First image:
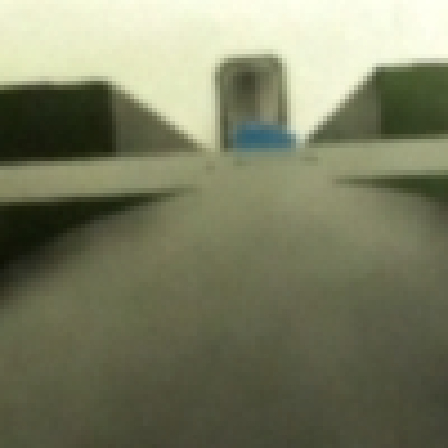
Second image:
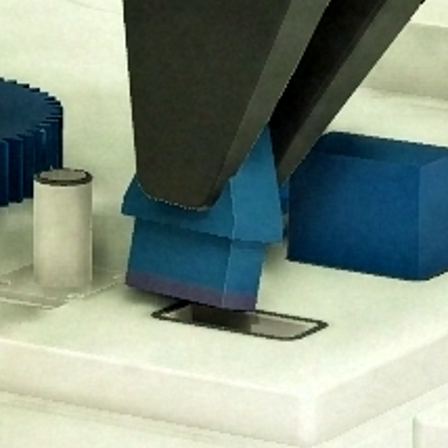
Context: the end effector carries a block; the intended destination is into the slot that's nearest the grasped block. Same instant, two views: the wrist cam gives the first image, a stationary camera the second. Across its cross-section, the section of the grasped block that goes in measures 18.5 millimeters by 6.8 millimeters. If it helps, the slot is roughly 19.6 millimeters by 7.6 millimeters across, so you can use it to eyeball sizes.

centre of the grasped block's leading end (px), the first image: [256, 175]
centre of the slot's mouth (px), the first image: [253, 125]
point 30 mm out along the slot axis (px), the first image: [307, 179]
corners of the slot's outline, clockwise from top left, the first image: [227, 71], [272, 66], [279, 177], [235, 184]
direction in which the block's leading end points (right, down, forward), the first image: [-0.14, -0.26, 0.95]
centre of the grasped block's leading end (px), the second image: [189, 298]
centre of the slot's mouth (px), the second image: [239, 319]
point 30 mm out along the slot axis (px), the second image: [242, 102]
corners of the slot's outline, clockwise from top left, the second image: [162, 315], [192, 302], [316, 324], [287, 337]
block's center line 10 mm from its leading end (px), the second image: [201, 225]
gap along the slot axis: 2 mm
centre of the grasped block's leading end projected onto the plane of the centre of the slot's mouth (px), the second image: [189, 309]
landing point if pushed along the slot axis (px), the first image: [254, 172]
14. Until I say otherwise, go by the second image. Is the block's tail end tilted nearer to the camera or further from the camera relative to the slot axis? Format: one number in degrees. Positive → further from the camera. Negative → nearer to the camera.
11.6
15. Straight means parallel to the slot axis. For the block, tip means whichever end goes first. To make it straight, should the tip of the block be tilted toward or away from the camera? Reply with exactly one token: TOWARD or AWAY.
AWAY
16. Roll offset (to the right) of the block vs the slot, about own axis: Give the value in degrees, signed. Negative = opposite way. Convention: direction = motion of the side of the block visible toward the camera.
-12.4
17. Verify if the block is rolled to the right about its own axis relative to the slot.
no
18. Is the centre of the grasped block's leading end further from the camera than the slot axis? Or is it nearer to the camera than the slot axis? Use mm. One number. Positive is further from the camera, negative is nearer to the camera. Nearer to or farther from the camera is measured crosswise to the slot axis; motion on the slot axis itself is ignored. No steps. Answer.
5
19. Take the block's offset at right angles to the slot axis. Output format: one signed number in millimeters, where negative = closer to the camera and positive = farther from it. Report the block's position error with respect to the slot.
5
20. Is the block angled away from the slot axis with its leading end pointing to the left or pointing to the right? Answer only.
left
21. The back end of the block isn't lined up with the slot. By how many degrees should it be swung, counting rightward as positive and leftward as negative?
-8.6°
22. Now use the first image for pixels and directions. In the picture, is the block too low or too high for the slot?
It's too low in the picture.
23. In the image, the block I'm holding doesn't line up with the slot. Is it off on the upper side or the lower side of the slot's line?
lower
